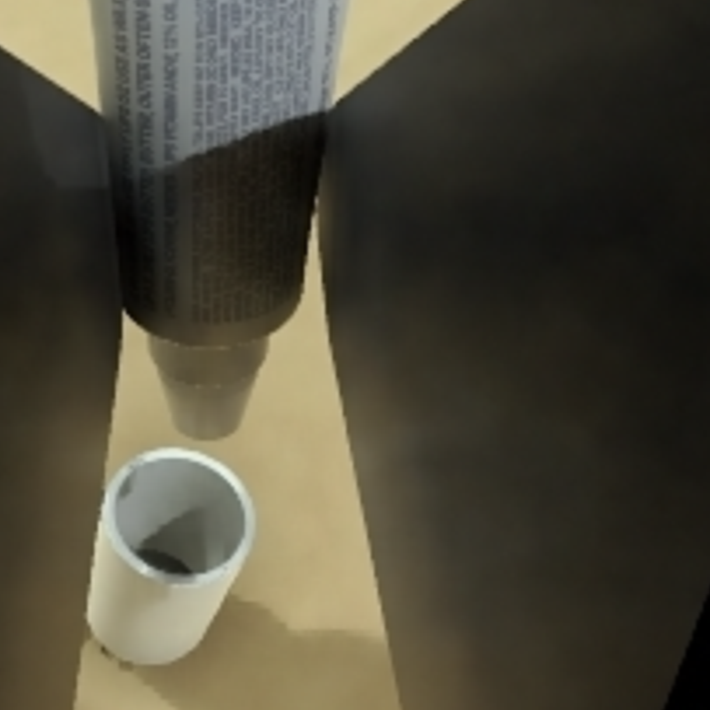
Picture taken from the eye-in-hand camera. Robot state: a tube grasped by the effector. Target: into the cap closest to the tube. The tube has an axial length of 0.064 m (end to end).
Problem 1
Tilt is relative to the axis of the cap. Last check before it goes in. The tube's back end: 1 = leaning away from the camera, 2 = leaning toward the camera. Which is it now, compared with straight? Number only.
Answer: 1

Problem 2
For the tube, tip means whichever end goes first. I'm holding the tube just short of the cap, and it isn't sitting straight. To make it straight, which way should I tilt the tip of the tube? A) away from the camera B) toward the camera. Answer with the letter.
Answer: A

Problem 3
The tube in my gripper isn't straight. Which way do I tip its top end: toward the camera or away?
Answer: Toward the camera.

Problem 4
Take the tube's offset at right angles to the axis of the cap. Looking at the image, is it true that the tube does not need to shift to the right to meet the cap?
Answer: No

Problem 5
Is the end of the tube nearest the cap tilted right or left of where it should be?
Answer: right

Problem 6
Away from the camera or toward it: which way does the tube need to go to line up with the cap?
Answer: toward

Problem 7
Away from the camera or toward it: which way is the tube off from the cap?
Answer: away

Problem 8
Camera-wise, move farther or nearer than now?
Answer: Nearer
